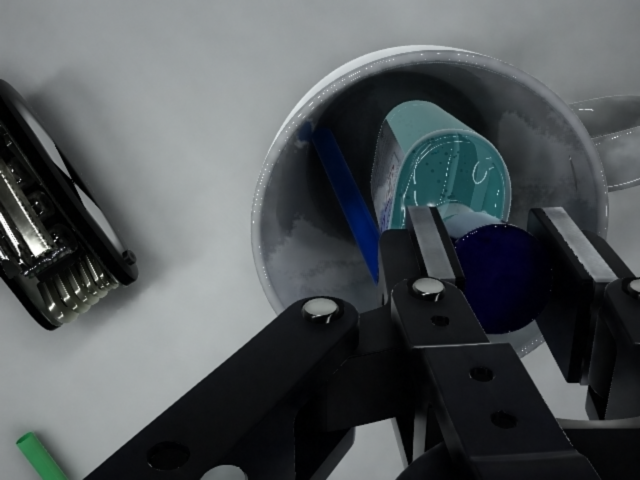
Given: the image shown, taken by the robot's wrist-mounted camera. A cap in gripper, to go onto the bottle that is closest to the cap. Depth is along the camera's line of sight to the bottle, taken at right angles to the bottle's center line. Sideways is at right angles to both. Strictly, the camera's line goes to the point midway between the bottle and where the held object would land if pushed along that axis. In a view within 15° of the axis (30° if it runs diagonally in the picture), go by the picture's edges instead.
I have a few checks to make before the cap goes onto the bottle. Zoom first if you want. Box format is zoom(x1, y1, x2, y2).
zoom(380, 170, 580, 370)
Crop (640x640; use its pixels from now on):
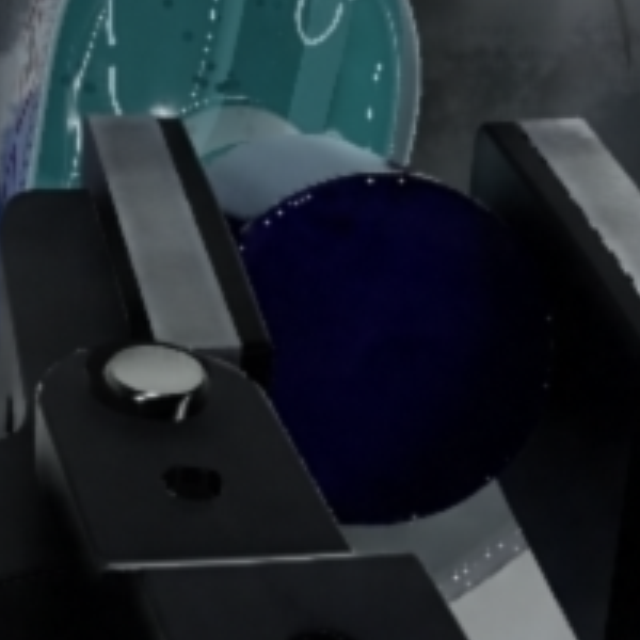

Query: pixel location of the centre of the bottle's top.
(235, 200)

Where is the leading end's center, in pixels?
(291, 283)

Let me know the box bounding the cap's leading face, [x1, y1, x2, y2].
[141, 133, 441, 429]

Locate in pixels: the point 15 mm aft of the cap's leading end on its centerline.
(336, 320)

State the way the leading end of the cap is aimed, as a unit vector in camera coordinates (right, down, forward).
[0.00, -0.14, 0.99]

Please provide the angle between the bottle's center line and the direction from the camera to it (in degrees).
19°

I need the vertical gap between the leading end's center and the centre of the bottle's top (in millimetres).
17.1 mm

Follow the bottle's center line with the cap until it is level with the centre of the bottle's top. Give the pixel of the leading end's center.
(252, 216)

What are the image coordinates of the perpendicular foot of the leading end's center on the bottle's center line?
(272, 265)

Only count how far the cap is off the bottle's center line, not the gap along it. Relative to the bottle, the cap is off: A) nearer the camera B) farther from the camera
B

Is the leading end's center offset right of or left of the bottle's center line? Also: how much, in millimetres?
right, 0.5 mm

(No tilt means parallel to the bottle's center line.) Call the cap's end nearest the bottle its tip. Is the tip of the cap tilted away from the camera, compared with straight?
Yes

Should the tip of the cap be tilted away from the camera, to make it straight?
No

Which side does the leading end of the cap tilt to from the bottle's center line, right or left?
left

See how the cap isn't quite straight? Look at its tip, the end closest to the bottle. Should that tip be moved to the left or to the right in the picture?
Right
